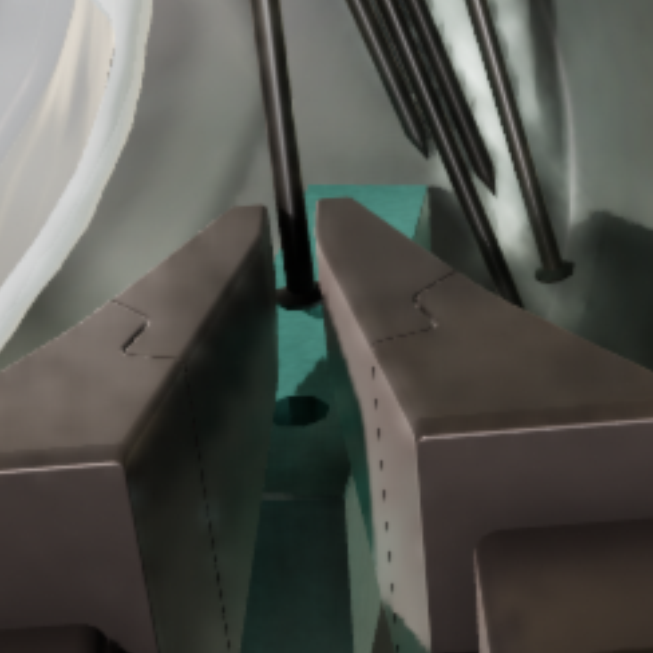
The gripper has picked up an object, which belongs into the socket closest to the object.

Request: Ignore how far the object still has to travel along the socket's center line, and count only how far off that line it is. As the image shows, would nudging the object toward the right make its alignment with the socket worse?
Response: Yes

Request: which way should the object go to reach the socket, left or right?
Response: left

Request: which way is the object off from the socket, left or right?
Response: right

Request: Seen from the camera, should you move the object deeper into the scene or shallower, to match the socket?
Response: Shallower

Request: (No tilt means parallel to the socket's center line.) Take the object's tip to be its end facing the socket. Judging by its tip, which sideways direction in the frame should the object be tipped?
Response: Left

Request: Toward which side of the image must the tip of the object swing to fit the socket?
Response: Left

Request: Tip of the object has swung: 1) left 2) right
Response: 2
